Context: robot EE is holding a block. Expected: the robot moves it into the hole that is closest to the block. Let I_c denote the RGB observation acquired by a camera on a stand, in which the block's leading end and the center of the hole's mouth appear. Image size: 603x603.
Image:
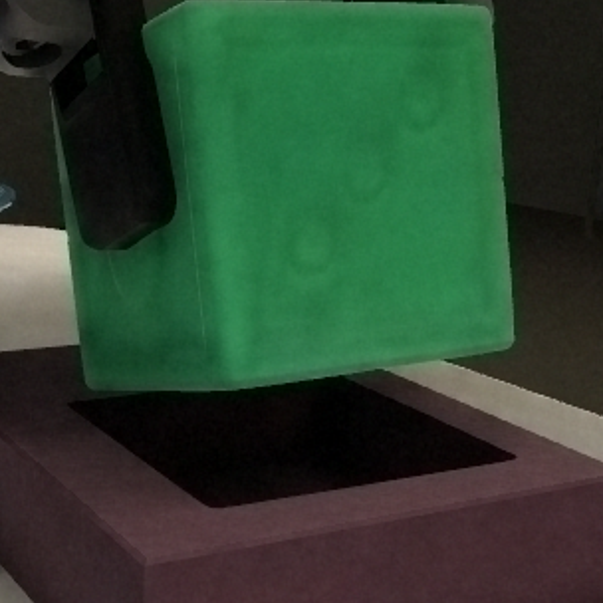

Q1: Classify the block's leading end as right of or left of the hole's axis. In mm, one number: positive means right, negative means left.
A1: +0.9
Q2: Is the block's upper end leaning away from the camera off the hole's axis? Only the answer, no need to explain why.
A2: Yes
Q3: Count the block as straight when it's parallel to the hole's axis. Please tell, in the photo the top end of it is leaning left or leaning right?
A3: left
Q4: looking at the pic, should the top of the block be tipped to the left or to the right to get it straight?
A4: right
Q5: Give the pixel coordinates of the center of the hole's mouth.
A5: (282, 429)
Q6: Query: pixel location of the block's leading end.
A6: (290, 371)
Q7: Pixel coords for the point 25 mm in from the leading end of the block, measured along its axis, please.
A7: (274, 220)
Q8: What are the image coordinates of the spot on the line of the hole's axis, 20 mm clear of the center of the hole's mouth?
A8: (288, 313)
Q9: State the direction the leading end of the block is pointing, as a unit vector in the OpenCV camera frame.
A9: [0.11, 0.99, 0.13]
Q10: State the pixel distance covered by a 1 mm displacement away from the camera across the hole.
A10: 1.8
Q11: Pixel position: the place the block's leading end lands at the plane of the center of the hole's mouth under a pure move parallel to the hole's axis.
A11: (287, 429)
